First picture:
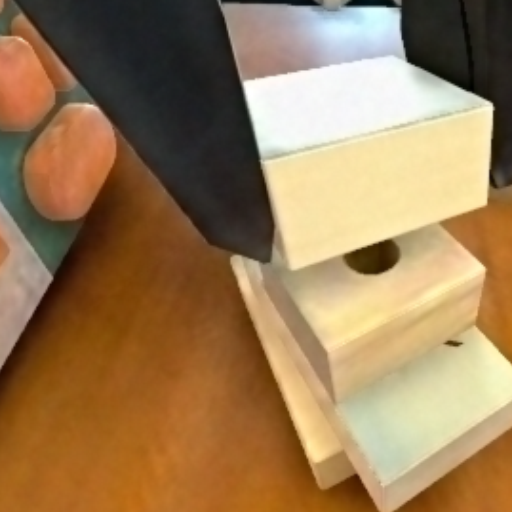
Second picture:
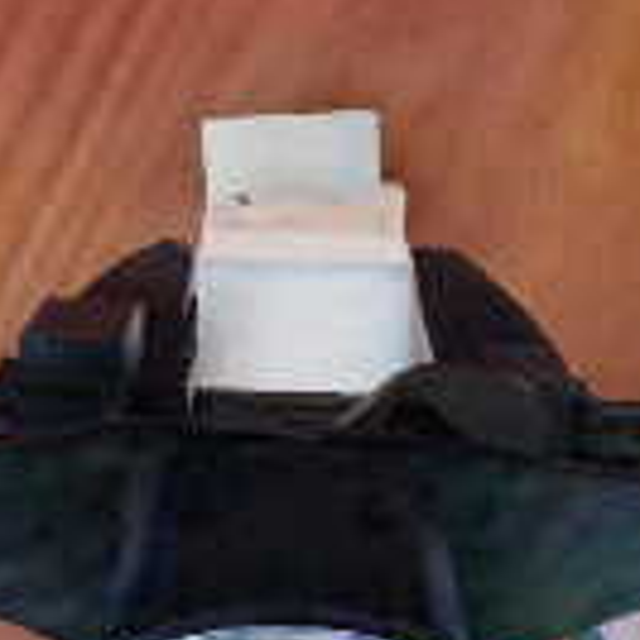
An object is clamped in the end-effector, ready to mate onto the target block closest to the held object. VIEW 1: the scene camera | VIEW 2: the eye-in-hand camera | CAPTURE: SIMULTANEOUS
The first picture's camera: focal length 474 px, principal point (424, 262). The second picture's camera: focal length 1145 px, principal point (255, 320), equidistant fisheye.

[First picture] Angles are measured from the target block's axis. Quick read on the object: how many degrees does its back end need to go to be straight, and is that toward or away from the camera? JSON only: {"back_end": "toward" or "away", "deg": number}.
{"back_end": "toward", "deg": 8.0}
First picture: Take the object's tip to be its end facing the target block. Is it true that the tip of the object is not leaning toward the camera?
No
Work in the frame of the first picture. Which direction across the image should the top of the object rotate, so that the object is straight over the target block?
Right
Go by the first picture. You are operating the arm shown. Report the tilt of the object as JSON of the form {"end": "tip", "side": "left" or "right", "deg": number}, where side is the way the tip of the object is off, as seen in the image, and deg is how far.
{"end": "tip", "side": "right", "deg": 3.2}
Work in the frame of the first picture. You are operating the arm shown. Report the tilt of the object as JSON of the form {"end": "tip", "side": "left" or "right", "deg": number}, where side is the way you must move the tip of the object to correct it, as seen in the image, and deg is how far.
{"end": "tip", "side": "left", "deg": 3.2}
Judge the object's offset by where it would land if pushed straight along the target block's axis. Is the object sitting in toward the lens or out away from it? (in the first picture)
out
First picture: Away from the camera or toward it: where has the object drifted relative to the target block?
Away from it
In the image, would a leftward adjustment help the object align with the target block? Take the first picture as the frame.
No
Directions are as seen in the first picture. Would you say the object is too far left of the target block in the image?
Yes
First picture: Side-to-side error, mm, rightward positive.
-1 mm
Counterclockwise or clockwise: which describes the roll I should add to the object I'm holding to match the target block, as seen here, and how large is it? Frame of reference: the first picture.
Counterclockwise, 5.5°.
